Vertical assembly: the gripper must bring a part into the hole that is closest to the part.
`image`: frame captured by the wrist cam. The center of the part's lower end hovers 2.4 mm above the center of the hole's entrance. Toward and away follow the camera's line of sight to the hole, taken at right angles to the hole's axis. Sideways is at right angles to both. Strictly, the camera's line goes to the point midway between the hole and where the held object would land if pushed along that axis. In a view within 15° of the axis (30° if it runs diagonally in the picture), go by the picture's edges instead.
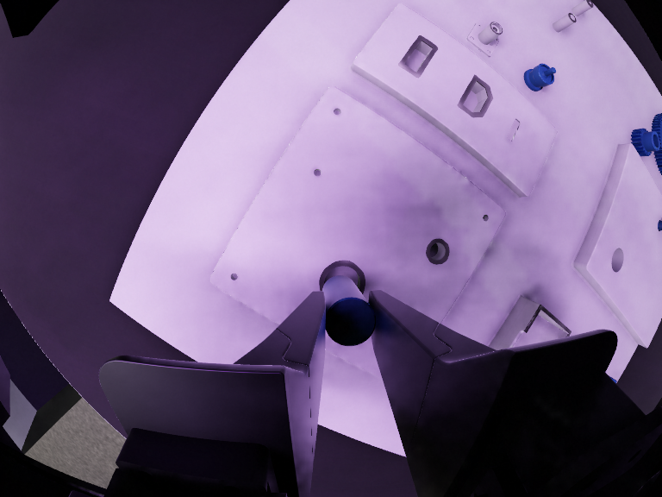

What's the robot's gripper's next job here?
Swing the part's back end 5° further from the camera, pivoting on its leading end. Move the part 2.7 mm to the right and 2.4 mm nearer to the camera. Then slide it straight in.
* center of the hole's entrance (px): (342, 284)
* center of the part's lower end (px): (339, 292)
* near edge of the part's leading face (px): (332, 276)
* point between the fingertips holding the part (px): (342, 304)
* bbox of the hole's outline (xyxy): [324, 266, 360, 301]
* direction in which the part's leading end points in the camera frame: [-0.05, -0.05, 1.00]
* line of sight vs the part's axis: 12°
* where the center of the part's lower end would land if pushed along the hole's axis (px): (339, 291)
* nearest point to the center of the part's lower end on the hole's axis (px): (343, 285)
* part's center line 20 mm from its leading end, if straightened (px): (344, 305)
